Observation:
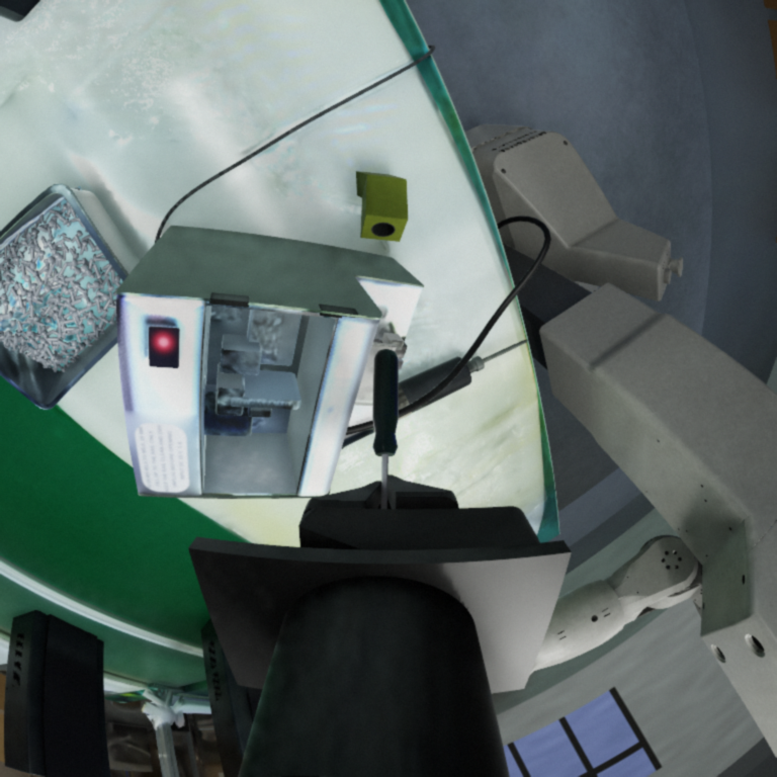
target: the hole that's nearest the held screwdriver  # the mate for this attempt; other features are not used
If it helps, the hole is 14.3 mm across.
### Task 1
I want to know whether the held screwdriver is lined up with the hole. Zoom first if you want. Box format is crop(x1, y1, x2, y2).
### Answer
crop(230, 140, 550, 460)
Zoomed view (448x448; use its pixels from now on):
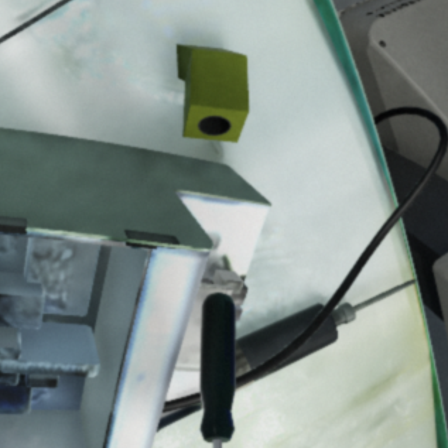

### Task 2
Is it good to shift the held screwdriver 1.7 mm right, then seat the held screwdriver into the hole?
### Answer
Not yet. That move goes the wrong way. Swing the held screwdriver's rear end 9 degrees away from the camera, pivoting on its leading end. Shift the held screwdriver 1.7 mm left. Then slide it straight in.

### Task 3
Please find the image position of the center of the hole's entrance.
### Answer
(214, 125)

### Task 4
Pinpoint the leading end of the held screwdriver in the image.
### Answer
(218, 296)

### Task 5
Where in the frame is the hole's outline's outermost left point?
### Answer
(199, 125)

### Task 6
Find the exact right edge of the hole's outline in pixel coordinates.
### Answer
(229, 125)

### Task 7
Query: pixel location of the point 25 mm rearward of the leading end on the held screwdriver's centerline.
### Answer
(218, 352)

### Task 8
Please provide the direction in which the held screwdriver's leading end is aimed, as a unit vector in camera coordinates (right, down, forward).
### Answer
[0.01, -0.91, 0.40]

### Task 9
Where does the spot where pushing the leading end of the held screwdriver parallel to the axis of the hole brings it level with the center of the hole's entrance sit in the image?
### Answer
(218, 126)

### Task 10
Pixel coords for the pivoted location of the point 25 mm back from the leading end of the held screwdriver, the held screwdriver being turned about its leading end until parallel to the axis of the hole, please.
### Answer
(218, 356)

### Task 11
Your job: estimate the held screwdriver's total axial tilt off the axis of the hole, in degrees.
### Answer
9
